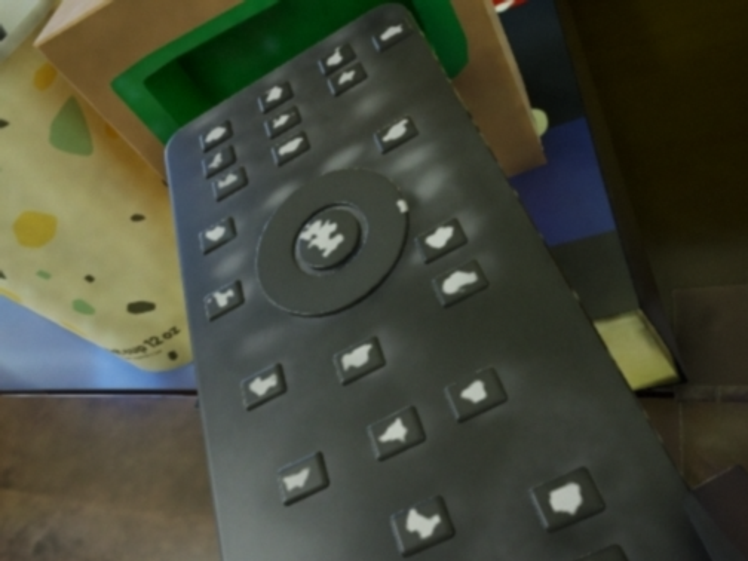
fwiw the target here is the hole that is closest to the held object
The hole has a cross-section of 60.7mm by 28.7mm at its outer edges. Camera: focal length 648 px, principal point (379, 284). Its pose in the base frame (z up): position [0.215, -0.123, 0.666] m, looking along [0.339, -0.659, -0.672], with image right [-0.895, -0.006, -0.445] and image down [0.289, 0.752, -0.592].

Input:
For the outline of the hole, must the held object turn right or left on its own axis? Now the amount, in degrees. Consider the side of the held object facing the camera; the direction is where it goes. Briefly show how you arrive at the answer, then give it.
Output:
Across its leading end, its midline runs from (202, 165) to (410, 40)
Matched to the hole, that would run from (203, 167) to (409, 38)
So it's rolled about 1° right
Final answer: Left, 1 degree
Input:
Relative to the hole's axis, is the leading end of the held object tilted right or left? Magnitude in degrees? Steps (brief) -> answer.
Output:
Leading end at (302, 105)
50 mm back along its center line: (364, 283)
If it were straight, that would be at (282, 276)
The difference has a component of 84.0 px right
At about 5.97 px/mm, that's 84.0 / 5.97 = 14.1 mm
Its back end leans asin(14.1 / 50) = 16° that way, so its leading end points left
Final answer: Left, 16 degrees
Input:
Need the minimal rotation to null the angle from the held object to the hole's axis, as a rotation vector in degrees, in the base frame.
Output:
[11, 0, -12]
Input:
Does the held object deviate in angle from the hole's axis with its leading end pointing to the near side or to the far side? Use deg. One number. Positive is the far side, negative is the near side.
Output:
-1
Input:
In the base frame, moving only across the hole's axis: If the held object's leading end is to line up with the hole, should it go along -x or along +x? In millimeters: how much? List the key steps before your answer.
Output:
Move right ≈ -3.5 mm, along [-0.78, -0.02, -0.62]
Move to the far side ≈ -2.9 mm, along [0.62, 0.01, -0.78]
x: -3.5 × -0.78 + -2.9 × 0.62 = 0.9 mm
Final answer: +x, 0.9 mm
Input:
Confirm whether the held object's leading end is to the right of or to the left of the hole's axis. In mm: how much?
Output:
Right, 3.5 mm
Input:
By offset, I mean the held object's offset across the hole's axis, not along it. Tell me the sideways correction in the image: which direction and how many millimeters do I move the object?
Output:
Left, 3.5 mm
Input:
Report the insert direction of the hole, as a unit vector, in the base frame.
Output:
[0.02, -1.00, 0.00]
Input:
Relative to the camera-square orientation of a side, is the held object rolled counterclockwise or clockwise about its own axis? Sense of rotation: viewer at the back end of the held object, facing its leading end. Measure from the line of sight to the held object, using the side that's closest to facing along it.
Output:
Counterclockwise
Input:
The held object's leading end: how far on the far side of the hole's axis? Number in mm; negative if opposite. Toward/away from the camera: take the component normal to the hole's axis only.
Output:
2.9
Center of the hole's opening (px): (290, 73)
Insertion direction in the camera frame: [-0.01, -0.75, 0.67]
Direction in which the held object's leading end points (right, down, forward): [-0.28, -0.77, 0.58]
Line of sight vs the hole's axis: 31 degrees
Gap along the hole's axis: 7.0 mm
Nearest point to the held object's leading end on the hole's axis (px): (287, 90)
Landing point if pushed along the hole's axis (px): (304, 87)
